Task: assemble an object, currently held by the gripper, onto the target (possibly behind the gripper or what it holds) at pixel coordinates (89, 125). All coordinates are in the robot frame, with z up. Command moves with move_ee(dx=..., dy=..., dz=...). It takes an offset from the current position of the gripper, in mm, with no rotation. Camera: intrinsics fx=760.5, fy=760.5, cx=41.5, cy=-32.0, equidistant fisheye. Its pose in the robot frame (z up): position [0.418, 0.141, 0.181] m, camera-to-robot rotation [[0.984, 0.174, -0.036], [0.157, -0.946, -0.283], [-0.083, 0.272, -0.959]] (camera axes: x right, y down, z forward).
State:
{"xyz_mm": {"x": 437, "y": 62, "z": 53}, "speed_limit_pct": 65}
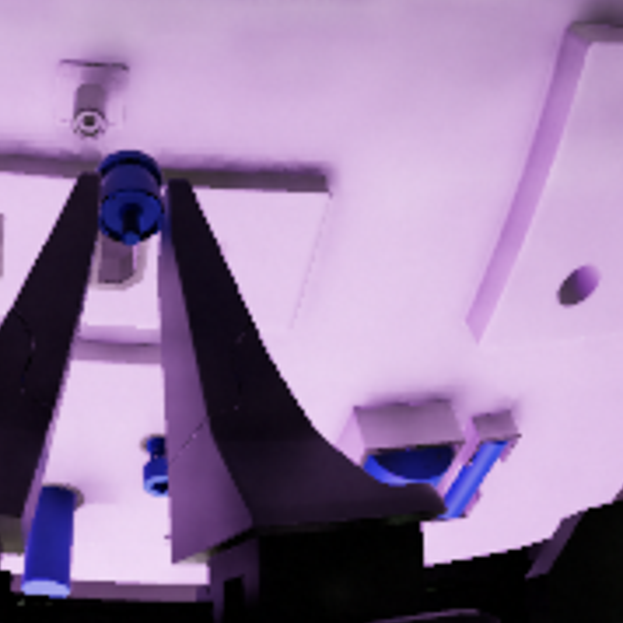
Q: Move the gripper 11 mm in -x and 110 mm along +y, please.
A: move_ee(dx=-11, dy=110, dz=0)
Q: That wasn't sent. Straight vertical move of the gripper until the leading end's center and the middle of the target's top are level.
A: move_ee(dx=0, dy=0, dz=-19)
